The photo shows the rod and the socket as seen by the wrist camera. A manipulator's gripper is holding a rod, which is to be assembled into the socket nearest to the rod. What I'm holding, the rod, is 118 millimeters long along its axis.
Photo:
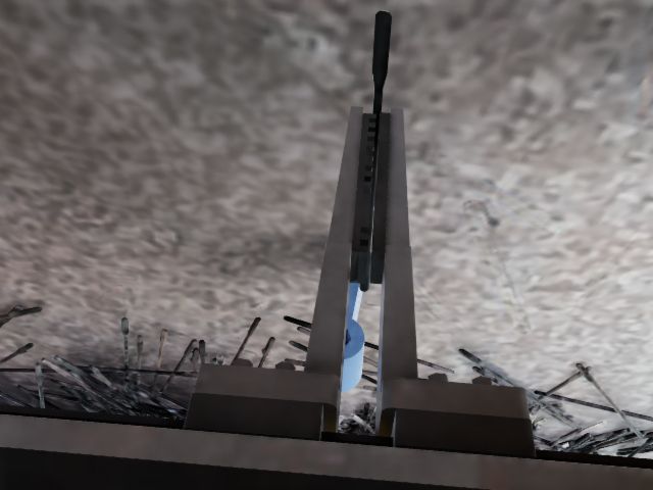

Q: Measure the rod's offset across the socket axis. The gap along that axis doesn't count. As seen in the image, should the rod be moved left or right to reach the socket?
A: Left
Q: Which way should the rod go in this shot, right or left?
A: It should go left.
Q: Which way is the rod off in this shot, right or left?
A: It's off to the right.
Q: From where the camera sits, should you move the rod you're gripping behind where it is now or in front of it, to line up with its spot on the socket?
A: In front
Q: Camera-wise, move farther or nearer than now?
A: Nearer
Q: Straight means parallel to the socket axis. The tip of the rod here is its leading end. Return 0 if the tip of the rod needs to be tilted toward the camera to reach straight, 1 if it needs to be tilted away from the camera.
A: 1
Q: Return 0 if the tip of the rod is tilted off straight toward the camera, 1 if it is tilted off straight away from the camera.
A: 0
